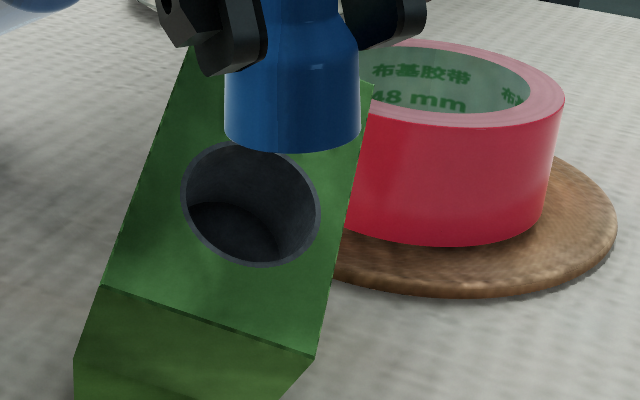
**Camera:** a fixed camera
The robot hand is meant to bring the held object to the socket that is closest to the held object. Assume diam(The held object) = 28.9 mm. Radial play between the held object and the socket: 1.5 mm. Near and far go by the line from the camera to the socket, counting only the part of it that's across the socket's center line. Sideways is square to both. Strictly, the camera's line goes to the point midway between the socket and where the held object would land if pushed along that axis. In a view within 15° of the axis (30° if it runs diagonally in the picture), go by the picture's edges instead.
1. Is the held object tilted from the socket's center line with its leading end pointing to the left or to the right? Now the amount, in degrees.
28 deg right
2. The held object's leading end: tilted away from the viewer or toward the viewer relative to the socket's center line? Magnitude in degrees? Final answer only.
27 deg toward
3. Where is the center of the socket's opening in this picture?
(252, 201)
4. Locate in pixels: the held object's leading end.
(292, 128)
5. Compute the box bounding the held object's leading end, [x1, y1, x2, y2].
[224, 105, 361, 154]
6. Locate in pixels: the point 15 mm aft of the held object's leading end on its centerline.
(292, 60)
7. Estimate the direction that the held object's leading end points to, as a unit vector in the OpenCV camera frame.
[0.00, 0.91, 0.42]
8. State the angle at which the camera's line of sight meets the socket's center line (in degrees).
34
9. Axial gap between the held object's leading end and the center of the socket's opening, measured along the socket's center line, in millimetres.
31.7 mm
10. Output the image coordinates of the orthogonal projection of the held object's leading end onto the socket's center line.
(293, 128)
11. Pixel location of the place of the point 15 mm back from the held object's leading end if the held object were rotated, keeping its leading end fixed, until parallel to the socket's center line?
(315, 87)
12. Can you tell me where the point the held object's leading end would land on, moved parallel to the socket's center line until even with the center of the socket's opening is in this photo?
(251, 201)
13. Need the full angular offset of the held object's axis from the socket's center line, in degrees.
38
